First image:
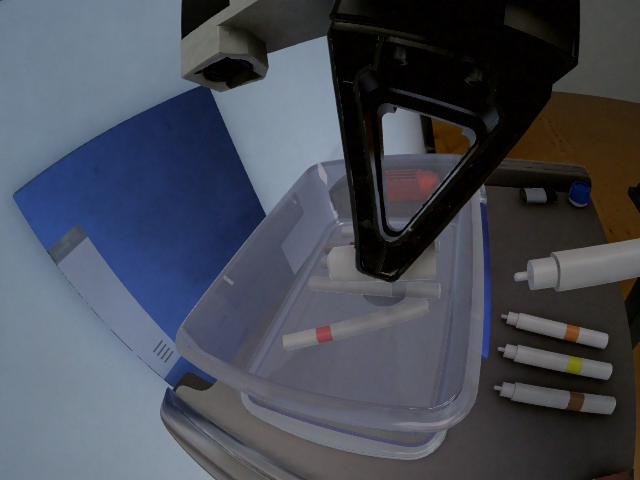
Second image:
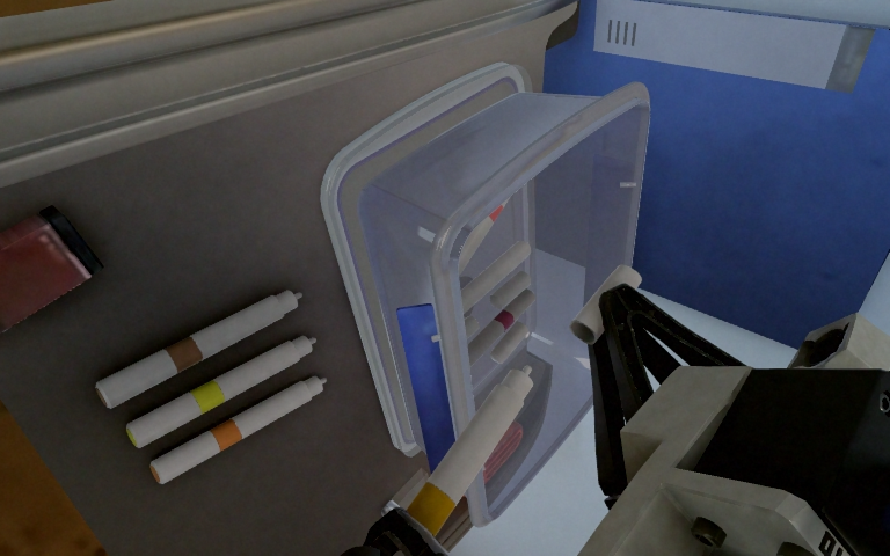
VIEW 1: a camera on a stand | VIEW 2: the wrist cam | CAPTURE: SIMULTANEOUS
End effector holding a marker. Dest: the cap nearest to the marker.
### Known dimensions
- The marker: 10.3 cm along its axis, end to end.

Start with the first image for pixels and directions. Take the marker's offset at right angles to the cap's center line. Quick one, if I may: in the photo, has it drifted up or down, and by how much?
Down, 8.1 mm

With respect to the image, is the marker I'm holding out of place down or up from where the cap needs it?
down

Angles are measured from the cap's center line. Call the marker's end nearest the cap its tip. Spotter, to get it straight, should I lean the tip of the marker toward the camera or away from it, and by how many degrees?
Toward the camera, 6°

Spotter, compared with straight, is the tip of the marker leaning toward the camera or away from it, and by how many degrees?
Away from the camera, 6°

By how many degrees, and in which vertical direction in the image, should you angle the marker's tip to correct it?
2° up
